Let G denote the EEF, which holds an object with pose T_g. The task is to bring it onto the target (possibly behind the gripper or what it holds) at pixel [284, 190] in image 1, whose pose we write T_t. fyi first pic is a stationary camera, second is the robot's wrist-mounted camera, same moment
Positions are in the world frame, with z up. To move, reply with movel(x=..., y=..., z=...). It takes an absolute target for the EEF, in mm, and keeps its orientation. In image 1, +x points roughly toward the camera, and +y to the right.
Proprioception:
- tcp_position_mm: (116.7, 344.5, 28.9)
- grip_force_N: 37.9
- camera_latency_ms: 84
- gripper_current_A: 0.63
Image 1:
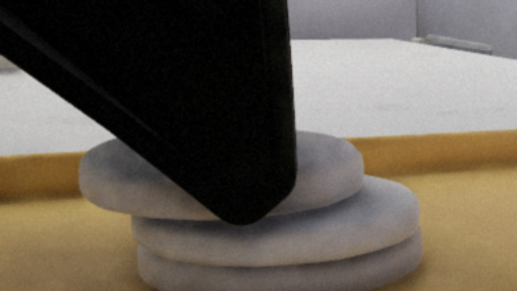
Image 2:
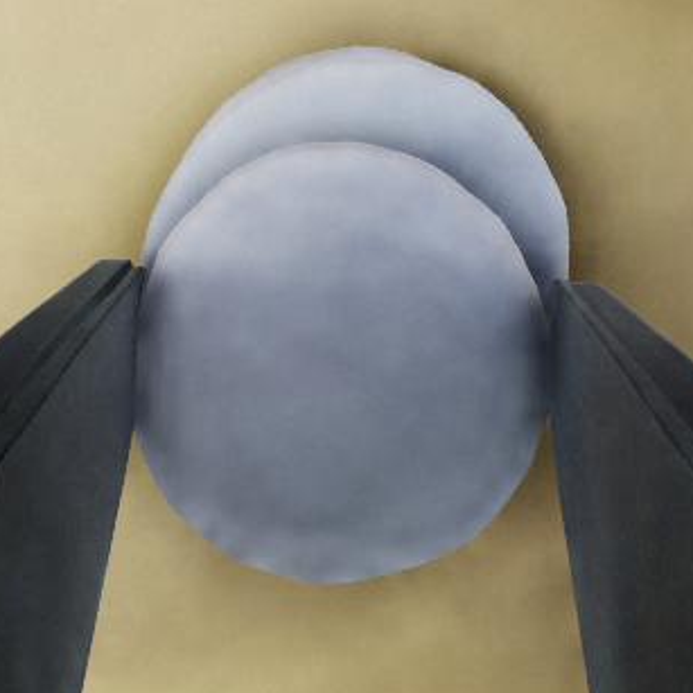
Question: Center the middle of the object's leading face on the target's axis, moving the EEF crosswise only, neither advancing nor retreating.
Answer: movel(x=117.0, y=355.8, z=28.9)
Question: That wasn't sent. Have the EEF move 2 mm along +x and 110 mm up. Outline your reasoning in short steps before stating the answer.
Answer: Now at (116.7, 344.5, 28.9)
Move by (2.0, 0.0, 110.0)
x: 116.7 + 2.0 = 118.7
y: 344.5 + 0.0 = 344.5
z: 28.9 + 110.0 = 138.9
So: movel(x=118.7, y=344.5, z=138.9)
